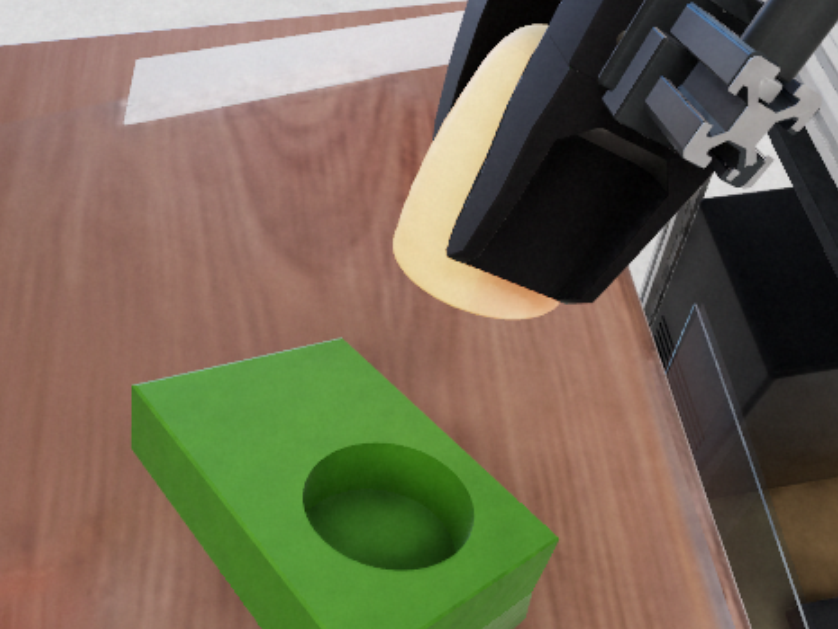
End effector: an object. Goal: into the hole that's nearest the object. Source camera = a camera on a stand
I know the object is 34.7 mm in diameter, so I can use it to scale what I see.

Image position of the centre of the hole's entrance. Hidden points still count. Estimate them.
[391, 500]
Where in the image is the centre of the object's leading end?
[480, 265]
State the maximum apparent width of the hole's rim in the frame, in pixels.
173
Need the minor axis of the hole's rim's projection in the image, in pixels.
124
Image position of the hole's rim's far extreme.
[408, 447]
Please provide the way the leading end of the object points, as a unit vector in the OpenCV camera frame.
[-0.30, 0.72, 0.62]
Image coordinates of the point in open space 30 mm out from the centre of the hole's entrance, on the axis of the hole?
[424, 389]
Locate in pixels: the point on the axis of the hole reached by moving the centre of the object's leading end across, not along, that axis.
[451, 300]
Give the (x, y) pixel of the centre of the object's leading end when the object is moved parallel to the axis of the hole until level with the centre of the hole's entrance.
[421, 452]
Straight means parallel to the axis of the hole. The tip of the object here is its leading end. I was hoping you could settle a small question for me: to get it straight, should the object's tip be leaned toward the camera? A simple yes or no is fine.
Yes
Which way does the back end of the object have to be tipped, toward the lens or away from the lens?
Away from the lens
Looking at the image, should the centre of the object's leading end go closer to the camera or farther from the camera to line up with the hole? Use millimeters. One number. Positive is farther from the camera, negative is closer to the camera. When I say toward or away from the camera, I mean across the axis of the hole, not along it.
-18
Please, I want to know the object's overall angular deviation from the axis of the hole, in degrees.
7
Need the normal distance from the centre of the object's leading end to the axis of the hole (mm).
18
